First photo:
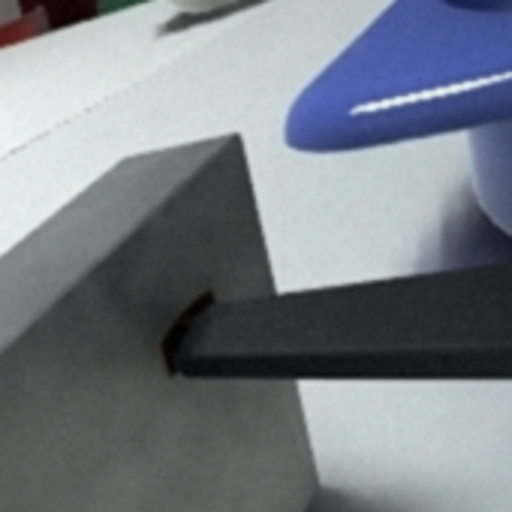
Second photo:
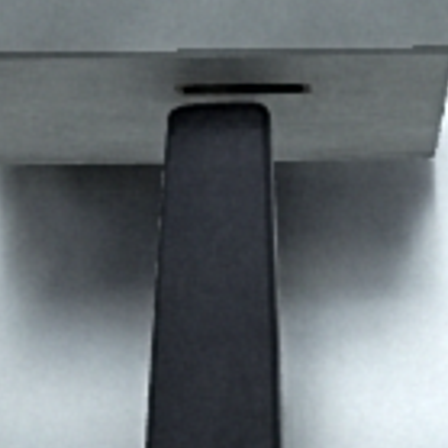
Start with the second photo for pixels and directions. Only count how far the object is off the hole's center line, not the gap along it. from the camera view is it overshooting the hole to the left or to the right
to the left
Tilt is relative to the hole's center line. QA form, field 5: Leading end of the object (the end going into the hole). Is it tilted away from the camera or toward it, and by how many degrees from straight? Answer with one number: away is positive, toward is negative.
4°
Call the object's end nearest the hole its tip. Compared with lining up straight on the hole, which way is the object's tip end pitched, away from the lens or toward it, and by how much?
Away from the lens, 4°
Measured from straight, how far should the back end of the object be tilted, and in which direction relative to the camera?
4°, away from the camera
